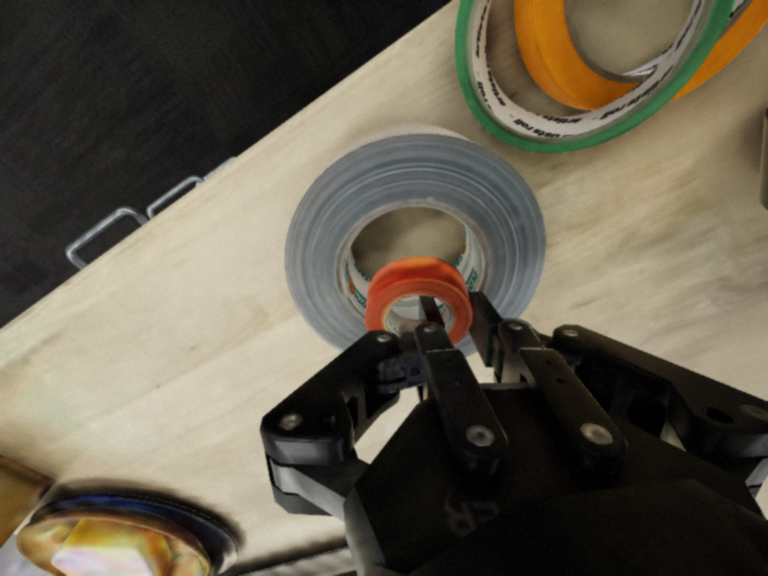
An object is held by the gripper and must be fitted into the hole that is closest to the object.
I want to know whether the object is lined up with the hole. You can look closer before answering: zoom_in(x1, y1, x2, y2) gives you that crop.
zoom_in(290, 90, 570, 370)
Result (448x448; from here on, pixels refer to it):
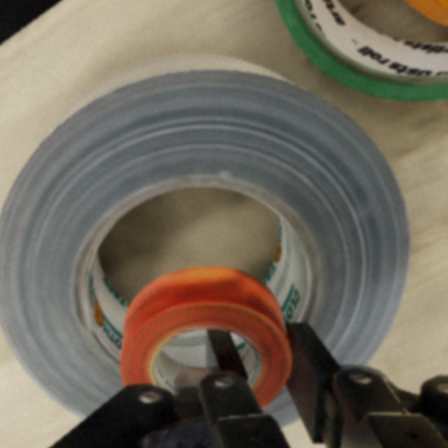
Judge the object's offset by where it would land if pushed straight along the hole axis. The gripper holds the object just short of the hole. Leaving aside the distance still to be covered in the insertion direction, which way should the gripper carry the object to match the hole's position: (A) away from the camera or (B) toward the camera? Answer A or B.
B
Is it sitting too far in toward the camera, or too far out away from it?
Too far out away from it
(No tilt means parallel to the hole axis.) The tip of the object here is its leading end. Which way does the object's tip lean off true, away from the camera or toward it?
Toward
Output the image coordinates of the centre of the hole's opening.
[197, 297]
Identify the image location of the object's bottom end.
[202, 331]
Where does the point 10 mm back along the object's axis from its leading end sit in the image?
[205, 351]
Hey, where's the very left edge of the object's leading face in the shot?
[124, 342]
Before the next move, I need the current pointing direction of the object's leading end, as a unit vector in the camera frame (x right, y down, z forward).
[0.00, -0.61, 0.79]
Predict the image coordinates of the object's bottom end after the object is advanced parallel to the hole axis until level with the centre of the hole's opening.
[201, 324]
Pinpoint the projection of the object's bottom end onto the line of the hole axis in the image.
[198, 303]
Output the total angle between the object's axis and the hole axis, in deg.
6 deg
